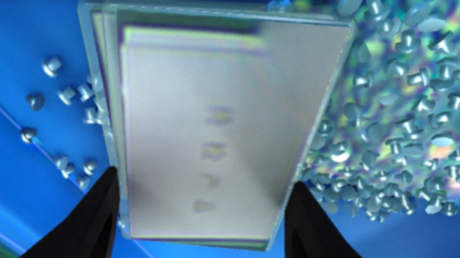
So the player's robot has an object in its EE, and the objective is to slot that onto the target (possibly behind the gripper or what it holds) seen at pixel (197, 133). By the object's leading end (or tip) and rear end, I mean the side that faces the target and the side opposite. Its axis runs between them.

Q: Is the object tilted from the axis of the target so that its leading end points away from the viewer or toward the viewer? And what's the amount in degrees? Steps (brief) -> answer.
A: If it were straight, the object would be seen about 53° from end-on
It's seen about 46° from end-on
Its rear end leans 53 - 46 = 7° toward the viewer, so its leading end points away from the viewer
Answer: away, 7°
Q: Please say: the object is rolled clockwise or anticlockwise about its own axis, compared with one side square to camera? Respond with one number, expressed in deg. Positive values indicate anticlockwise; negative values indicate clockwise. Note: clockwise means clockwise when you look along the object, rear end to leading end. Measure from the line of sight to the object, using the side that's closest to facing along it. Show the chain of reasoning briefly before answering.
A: Across its leading end, its midline runs from [115, 147] to [302, 163]
Square to the camera, that would run from [115, 152] to [303, 158]
So it's rolled about 4° clockwise
Answer: -4
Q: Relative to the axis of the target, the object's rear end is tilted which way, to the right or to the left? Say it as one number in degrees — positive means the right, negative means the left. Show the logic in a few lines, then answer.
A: Leading end at [207, 155]
10 mm back along its center line: [207, 179]
If it were straight, that would be at [206, 181]
The difference has a component of 0.4 px to the right
At about 3.33 px/mm, that's 0.4 / 3.33 = 0.1 mm
Its rear end leans asin(0.1 / 10) = 1° that way, so its leading end points to the left
Answer: 1
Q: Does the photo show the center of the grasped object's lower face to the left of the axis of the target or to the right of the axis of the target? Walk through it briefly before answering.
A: Leading end at [207, 155], target at [197, 133]
Gap along the axis ≈ 8.5 mm
Pushed straight on, it lands at [209, 134]
Its miss has a component of 12.0 px to the right
Scale that way ≈ 3.06 px/mm
Offset = 12.0 / 3.06 = 3.9 mm
Answer: right
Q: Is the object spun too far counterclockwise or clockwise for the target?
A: Clockwise
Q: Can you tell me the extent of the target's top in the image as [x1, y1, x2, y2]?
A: [73, 0, 343, 212]
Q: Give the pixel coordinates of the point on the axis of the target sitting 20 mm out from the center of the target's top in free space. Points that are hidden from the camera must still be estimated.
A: [193, 184]
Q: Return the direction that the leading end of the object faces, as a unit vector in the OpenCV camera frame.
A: [0.09, -0.74, 0.67]
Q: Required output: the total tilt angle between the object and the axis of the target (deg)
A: 7°
